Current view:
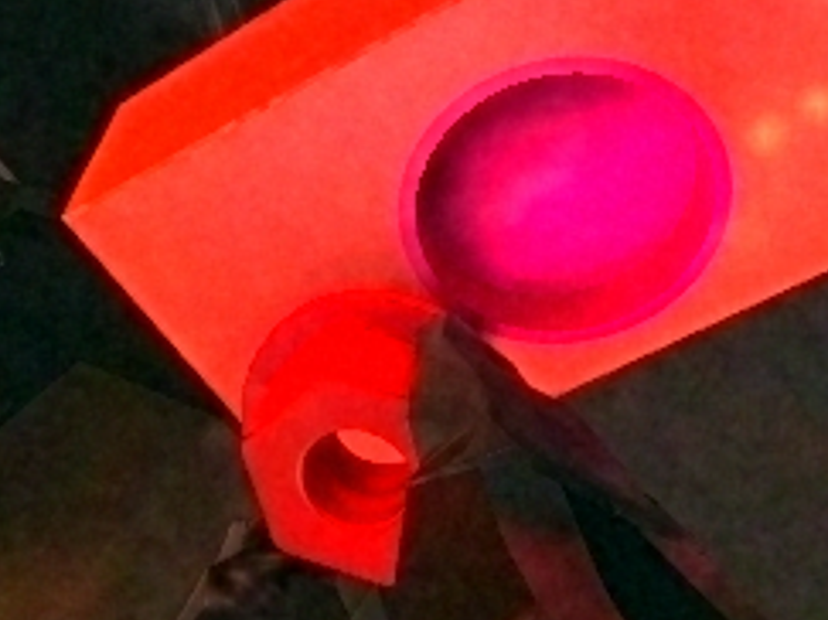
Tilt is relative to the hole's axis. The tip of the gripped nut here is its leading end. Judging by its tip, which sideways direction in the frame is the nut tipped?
Right
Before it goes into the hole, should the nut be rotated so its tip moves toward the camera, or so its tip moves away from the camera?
It should be rotated so its tip moves toward the camera.
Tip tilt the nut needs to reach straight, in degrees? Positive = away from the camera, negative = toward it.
-13°
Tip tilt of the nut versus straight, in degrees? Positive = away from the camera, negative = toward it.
+13°
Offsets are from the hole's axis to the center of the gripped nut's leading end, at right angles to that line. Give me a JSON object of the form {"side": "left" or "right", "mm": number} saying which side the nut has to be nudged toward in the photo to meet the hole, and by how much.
{"side": "right", "mm": 26.2}
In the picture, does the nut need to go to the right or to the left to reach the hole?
It needs to go to the right.
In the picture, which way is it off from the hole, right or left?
left
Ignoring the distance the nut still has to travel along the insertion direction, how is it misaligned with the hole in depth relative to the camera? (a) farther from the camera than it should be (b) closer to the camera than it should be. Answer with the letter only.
a
